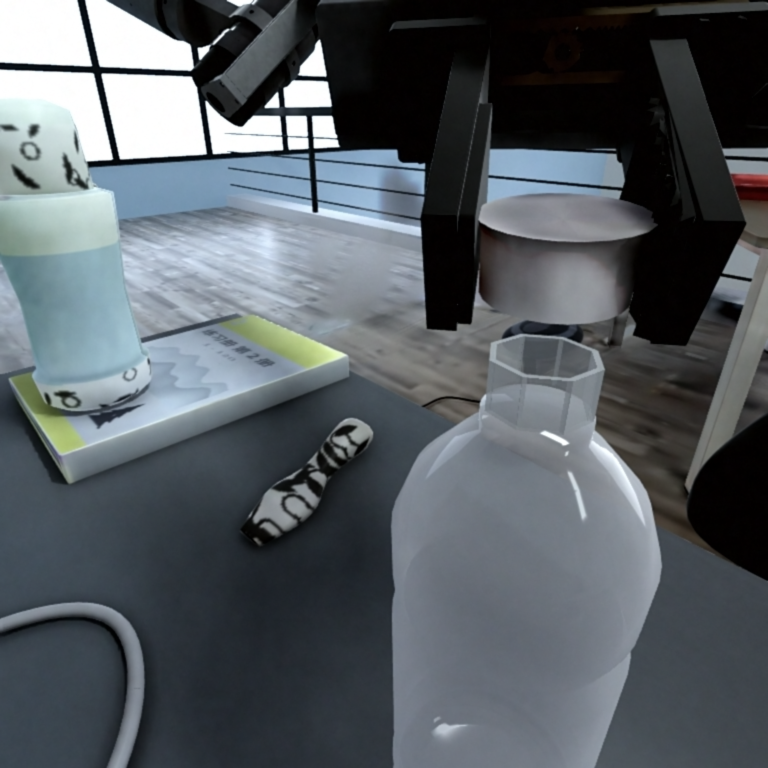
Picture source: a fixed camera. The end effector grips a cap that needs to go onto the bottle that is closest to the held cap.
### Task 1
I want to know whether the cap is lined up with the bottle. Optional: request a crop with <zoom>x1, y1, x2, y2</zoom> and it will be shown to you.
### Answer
<zoom>410, 120, 720, 430</zoom>
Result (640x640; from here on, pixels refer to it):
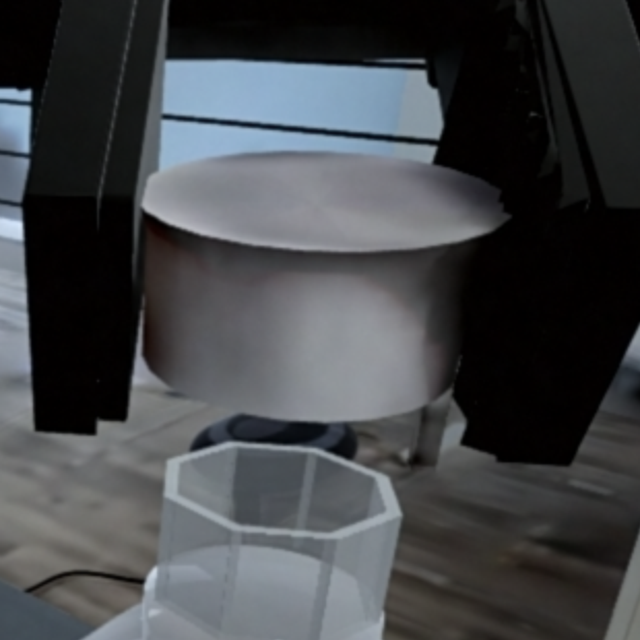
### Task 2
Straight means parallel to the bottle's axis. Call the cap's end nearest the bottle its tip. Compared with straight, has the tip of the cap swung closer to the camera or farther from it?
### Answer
farther
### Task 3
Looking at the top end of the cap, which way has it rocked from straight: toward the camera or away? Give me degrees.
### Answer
Toward the camera, 6°
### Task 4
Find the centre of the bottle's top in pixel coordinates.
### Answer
(278, 486)
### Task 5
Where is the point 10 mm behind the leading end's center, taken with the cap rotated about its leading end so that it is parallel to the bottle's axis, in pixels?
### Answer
(307, 258)
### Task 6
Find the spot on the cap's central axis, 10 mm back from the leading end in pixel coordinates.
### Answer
(307, 260)
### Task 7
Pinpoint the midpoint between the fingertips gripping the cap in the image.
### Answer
(311, 333)
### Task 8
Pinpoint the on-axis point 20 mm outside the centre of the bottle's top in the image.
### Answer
(304, 307)
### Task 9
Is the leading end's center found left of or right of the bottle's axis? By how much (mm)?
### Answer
Left, 0.4 mm
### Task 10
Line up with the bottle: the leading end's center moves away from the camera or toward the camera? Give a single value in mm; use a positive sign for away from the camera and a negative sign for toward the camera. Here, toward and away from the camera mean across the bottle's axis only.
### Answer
-0.1
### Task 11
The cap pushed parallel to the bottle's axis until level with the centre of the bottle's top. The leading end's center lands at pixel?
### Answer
(274, 485)
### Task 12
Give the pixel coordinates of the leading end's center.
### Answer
(293, 354)
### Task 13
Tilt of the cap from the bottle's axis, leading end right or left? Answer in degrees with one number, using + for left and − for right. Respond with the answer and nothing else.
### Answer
0
